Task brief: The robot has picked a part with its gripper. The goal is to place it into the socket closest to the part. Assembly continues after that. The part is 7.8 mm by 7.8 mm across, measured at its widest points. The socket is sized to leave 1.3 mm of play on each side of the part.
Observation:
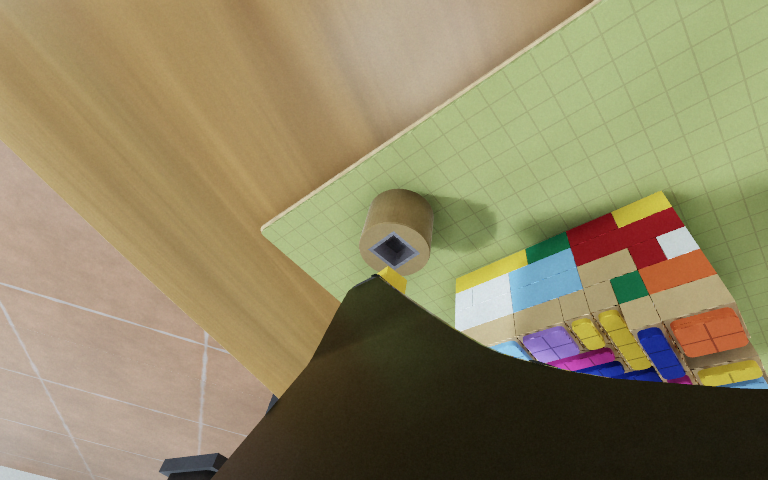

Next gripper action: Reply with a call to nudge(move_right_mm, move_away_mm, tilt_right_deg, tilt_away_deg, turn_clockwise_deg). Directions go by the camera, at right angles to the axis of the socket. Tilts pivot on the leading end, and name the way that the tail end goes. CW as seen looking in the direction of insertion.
nudge(-0.2, 4.7, 0, 0, 1)

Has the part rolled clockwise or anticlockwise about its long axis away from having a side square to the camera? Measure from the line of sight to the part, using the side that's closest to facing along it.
clockwise

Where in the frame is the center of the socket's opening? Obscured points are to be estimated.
x=393, y=251

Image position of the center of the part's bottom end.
x=389, y=278

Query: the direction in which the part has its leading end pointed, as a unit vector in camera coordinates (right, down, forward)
[0.16, -0.65, 0.74]

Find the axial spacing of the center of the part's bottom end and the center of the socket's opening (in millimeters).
17.5

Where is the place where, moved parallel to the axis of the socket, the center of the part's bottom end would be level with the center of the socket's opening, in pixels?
x=396, y=241

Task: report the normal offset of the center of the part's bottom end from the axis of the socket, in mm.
4.8
